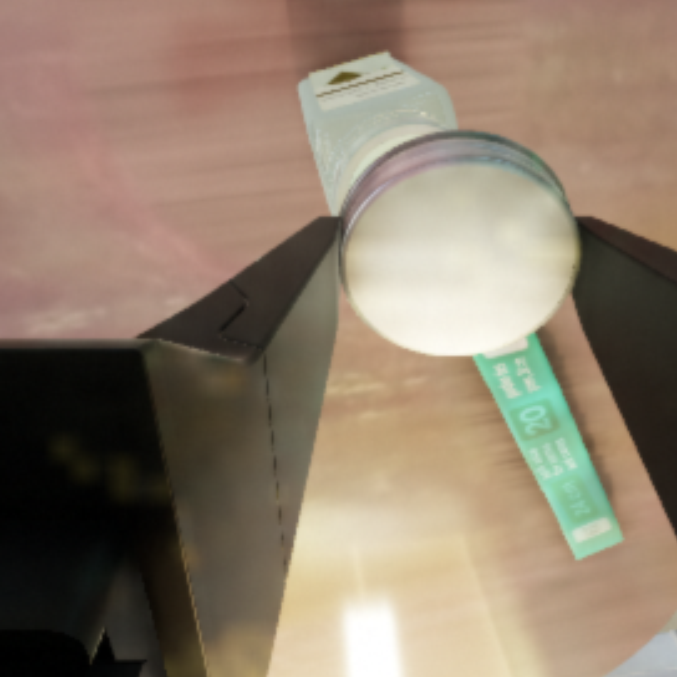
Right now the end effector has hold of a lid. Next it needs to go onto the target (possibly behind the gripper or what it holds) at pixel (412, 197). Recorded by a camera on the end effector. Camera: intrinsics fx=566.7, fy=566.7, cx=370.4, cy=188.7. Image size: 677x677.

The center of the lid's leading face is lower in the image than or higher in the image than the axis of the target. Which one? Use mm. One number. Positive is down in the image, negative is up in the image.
-5.0
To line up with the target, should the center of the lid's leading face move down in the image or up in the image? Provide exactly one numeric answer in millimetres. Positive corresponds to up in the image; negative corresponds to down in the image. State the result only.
-5.0
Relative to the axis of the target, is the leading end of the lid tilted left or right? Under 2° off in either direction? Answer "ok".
right
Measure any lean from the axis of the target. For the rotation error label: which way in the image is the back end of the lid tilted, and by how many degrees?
Left, 10°
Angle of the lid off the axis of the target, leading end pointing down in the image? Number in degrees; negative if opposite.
-8
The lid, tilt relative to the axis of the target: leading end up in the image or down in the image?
up
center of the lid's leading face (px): (452, 236)
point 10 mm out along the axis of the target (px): (421, 212)
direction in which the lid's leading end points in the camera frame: [0.02, -0.46, 0.89]
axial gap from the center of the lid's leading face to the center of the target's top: 34.9 mm
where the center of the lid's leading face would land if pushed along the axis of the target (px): (411, 179)
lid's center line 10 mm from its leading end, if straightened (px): (469, 259)
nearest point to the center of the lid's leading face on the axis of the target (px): (452, 259)
